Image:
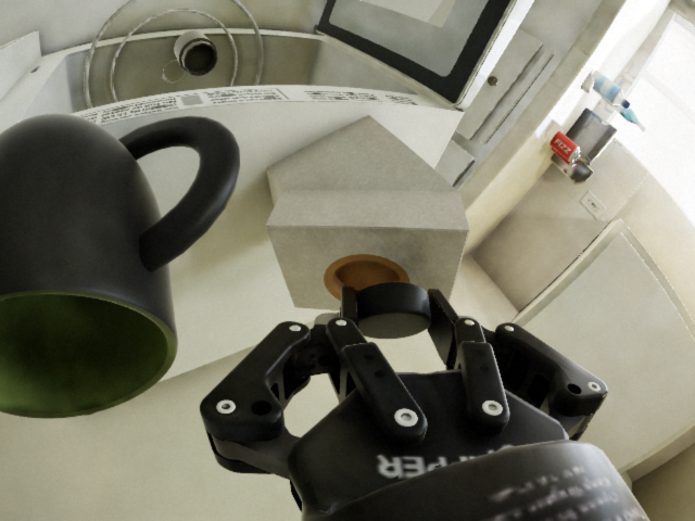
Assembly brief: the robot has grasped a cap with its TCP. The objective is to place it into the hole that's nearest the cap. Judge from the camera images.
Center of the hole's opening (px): (366, 284)
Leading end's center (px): (390, 299)
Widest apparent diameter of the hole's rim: 70 px
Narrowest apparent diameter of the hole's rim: 43 px
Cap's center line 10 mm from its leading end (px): (391, 315)
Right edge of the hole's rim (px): (401, 286)
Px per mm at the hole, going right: 1.6
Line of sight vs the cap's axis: 64°
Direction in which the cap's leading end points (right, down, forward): [0.02, -0.84, 0.55]
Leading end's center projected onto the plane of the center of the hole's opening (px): (391, 274)
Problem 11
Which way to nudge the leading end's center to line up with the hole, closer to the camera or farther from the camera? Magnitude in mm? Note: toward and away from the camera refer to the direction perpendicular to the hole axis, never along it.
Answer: 10.5 mm farther
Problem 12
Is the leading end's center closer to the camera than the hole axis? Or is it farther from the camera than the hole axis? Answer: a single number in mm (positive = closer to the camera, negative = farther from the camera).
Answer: 10.5
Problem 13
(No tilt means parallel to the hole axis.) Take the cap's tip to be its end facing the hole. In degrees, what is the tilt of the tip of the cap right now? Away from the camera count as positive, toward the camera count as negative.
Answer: -10°
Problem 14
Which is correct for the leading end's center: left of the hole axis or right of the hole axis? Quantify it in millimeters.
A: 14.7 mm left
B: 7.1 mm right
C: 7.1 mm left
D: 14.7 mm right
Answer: D
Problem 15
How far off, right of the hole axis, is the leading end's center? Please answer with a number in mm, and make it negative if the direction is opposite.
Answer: 14.7
